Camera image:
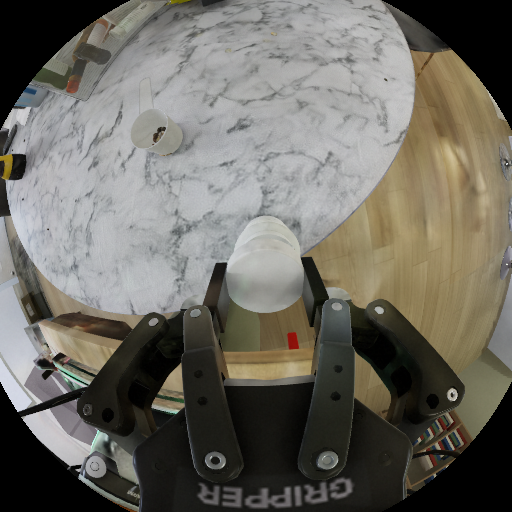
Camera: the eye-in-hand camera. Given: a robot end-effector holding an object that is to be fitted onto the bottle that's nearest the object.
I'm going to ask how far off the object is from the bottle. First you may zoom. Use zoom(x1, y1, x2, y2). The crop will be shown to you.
zoom(210, 190, 320, 300)
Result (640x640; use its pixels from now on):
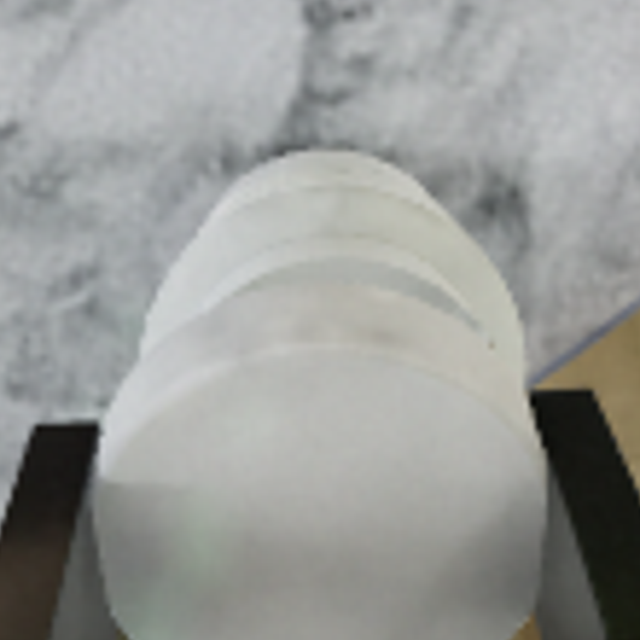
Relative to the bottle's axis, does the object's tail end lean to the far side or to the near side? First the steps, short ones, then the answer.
Leading end at (320, 480)
10 mm back along its center line: (321, 539)
If it were straight, that would be at (321, 516)
The difference has a component of 24.6 px to the far side
At about 9.35 px/mm, that's 24.6 / 9.35 = 2.6 mm
Its tail end leans asin(2.6 / 10) = 15° that way, so its leading end points to the near side
=> Far side
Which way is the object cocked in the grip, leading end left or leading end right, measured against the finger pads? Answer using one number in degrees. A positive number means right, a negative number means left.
1
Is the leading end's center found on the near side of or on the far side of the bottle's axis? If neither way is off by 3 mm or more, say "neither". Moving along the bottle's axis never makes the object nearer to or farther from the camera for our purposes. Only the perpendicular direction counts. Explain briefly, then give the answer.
Leading end at (320, 480), bottle at (338, 433)
Gap along the axis ≈ 10.6 mm
Pushed straight on, it lands at (319, 447)
Its miss has a component of 13.3 px to the far side
Scale that way ≈ 8.28 px/mm
Offset = 13.3 / 8.28 = 1.6 mm
=> neither
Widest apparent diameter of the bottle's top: 355 px
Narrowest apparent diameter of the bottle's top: 333 px
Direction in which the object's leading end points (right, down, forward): [0.02, -0.52, 0.86]
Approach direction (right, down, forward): [0.03, -0.27, 0.96]
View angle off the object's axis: 36 degrees
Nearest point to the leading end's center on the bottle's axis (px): (341, 465)
